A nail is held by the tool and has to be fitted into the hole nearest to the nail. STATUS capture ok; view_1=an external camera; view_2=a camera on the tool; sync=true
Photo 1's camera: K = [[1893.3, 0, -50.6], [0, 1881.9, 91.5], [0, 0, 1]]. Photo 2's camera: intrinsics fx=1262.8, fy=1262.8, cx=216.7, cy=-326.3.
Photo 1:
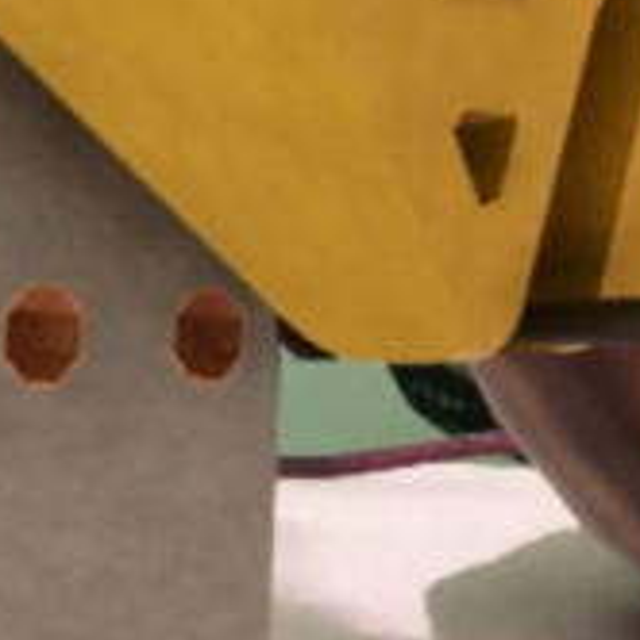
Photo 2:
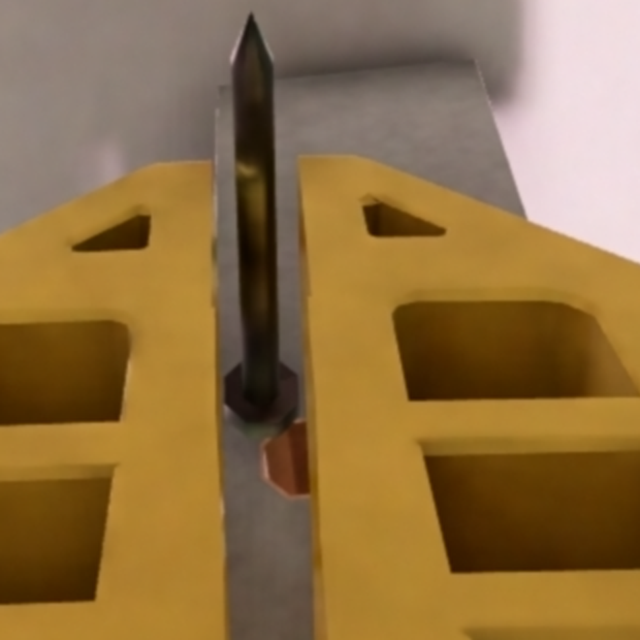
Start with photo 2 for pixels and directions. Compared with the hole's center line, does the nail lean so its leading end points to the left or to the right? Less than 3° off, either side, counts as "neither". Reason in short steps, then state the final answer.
Leading end at [261, 403]
30 mm back along its center line: [252, 73]
If it were straight, that would be at [211, 54]
The difference has a component of 38.2 px to the right
At about 14.87 px/mm, that's 38.2 / 14.87 = 2.6 mm
Its rear end leans asin(2.6 / 30) = 5° that way, so its leading end points to the left
Answer: left
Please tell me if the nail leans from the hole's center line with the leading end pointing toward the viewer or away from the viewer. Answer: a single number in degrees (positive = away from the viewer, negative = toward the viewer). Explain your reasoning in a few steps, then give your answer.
If it were straight, the nail would be seen about 44° from end-on
It's seen about 39° from end-on
Its rear end leans 44 - 39 = 5° toward the viewer, so its leading end points away from the viewer
Answer: +5
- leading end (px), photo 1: [308, 321]
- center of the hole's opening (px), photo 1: [209, 336]
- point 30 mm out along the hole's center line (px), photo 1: [547, 380]
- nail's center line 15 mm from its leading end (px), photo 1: [460, 321]
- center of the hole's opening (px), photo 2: [305, 456]
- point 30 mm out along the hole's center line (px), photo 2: [260, 126]
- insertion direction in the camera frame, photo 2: [0.12, 0.95, 0.27]
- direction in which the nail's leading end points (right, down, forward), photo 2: [0.03, 0.94, 0.35]
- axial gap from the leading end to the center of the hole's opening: 7.3 mm
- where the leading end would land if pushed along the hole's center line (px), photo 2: [272, 479]
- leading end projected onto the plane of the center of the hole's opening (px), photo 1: [237, 313]
